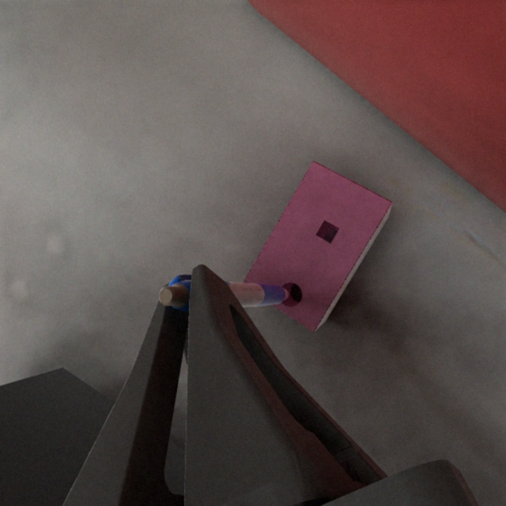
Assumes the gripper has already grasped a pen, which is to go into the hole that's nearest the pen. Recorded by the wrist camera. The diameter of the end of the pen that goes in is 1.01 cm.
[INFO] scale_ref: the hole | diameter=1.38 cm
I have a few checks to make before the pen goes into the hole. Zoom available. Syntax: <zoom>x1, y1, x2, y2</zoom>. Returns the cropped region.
<zoom>240, 240, 340, 340</zoom>
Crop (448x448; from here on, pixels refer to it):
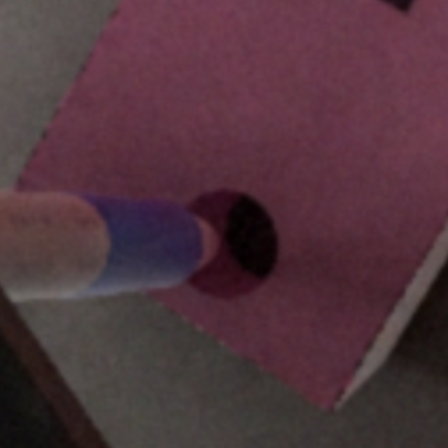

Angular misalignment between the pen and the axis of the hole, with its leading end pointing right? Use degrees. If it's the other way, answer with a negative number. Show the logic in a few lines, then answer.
Leading end at [202, 242]
50 mm back along its center line: [90, 243]
If it were straight, that would be at [105, 265]
The difference has a component of 15.4 px left
At about 9.54 px/mm, that's 15.4 / 9.54 = 1.6 mm
Its rear end leans asin(1.6 / 50) = 2° that way, so its leading end points right
Answer: 2

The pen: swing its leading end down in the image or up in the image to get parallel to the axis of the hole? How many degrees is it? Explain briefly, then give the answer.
Leading end at [202, 242]
50 mm back along its center line: [90, 243]
If it were straight, that would be at [105, 265]
The difference has a component of 21.7 px up in the image
At about 9.89 px/mm, that's 21.7 / 9.89 = 2.2 mm
Its rear end leans asin(2.2 / 50) = 3° that way, so its leading end points down in the image
Answer: Up, 3°

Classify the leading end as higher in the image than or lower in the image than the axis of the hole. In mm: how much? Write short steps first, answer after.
Leading end at [202, 242], hole at [224, 244]
Gap along the axis ≈ 3.1 mm
Pushed straight in, it lands at [207, 241]
Its miss has a component of 2.3 px up in the image
Scale that way ≈ 7.85 px/mm
Offset = 2.3 / 7.85 = 0.3 mm
Answer: Higher, 0.3 mm

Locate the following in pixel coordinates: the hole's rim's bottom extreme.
[224, 299]

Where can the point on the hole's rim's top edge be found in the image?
[224, 188]

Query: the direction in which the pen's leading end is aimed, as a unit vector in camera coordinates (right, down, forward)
[0.30, 0.09, 0.95]

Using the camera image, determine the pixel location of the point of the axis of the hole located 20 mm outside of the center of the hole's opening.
[192, 251]

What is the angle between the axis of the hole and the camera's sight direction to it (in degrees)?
11°

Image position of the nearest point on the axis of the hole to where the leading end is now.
[219, 245]
